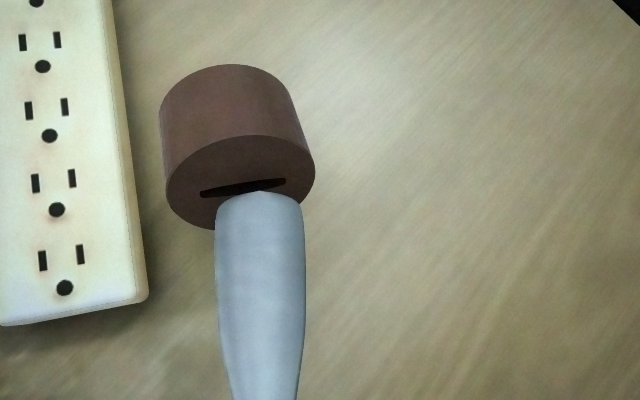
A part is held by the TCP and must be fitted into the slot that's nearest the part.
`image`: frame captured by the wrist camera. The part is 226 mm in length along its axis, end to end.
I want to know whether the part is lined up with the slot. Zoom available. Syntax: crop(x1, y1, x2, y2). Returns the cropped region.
crop(110, 70, 440, 400)
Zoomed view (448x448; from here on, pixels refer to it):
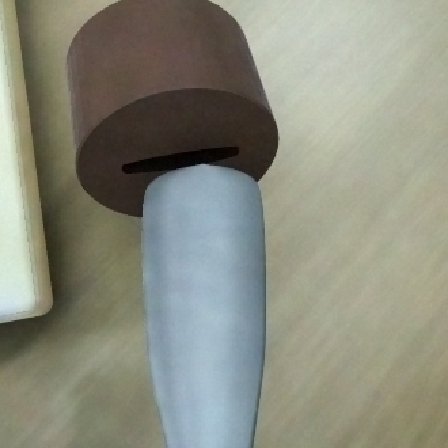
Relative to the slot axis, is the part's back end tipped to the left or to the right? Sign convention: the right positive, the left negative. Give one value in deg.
-10
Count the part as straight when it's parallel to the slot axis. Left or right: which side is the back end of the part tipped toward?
Left
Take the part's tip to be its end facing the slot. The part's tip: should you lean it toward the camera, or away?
toward
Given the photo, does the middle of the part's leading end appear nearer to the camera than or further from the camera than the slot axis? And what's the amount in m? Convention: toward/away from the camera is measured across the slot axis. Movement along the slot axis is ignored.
nearer, 0.010 m
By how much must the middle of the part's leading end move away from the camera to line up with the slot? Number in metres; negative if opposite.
0.010
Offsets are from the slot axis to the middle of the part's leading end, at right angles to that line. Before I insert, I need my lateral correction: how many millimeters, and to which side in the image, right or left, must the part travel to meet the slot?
4 mm, left
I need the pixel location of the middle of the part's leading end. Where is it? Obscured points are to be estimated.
[203, 166]
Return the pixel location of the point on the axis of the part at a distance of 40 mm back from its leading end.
[205, 358]
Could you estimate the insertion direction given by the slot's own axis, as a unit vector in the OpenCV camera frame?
[-0.26, -0.78, 0.57]
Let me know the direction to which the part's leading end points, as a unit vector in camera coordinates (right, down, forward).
[-0.09, -0.79, 0.61]
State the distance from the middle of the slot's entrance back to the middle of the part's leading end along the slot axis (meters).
0.011 m
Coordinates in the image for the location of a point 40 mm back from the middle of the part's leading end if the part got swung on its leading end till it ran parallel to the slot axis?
[249, 352]
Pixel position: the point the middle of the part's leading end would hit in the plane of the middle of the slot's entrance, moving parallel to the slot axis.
[193, 127]
